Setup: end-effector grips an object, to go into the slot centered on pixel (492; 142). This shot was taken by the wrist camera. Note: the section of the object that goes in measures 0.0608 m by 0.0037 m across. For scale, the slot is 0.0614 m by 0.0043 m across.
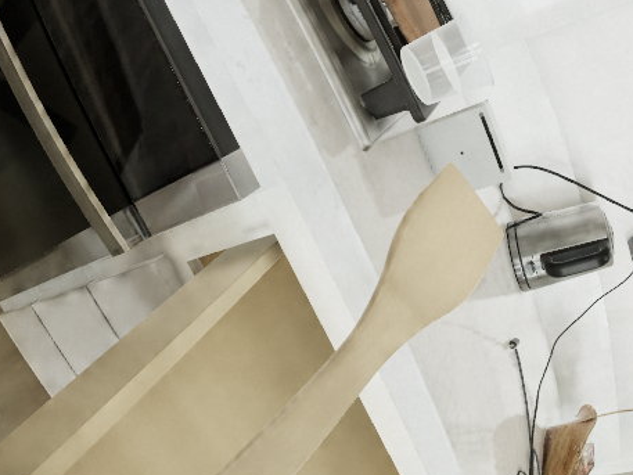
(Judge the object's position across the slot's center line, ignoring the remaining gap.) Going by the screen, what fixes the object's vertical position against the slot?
Bring it lower
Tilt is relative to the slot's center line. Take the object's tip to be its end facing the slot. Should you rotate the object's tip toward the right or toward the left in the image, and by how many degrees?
Toward the left, 12°
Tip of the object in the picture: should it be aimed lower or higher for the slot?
lower
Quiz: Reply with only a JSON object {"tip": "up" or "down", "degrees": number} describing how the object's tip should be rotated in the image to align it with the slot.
{"tip": "down", "degrees": 17}
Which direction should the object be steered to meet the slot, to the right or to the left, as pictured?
It should be steered to the left.
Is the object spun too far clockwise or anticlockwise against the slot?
anticlockwise
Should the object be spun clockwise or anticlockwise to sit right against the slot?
clockwise
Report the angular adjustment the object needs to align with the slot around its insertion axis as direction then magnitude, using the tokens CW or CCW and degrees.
CW 16
